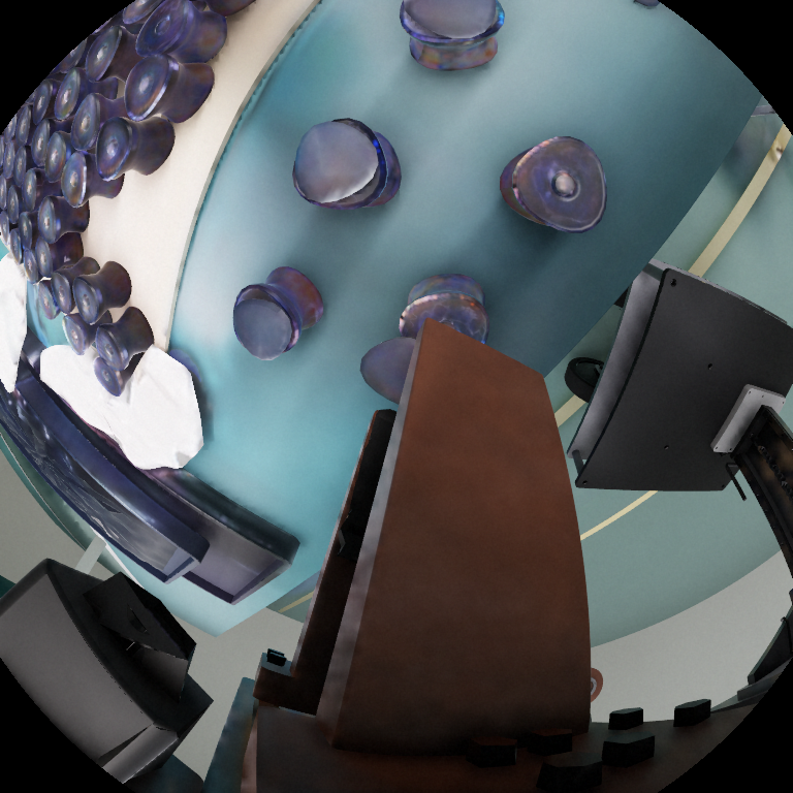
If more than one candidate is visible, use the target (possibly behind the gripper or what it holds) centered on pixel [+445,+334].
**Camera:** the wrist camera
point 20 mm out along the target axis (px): [441, 375]
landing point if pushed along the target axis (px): [412, 346]
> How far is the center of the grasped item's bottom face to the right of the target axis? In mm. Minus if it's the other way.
-7.7
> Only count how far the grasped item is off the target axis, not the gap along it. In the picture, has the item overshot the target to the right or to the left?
It has overshot to the left.
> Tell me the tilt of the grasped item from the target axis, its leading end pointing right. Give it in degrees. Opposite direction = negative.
+5
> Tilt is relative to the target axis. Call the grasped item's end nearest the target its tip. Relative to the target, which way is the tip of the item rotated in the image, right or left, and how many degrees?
Right, 5 degrees
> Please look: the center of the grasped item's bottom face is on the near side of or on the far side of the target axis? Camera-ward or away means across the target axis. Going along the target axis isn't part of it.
far side
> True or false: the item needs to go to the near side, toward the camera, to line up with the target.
True
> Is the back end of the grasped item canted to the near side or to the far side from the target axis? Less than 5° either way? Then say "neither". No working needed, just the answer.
far side
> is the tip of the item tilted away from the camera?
no
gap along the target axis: 13.7 mm
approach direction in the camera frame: [0.17, -0.57, 0.80]
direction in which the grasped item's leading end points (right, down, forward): [0.26, -0.66, 0.71]
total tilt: 9°
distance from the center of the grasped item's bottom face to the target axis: 9.1 mm
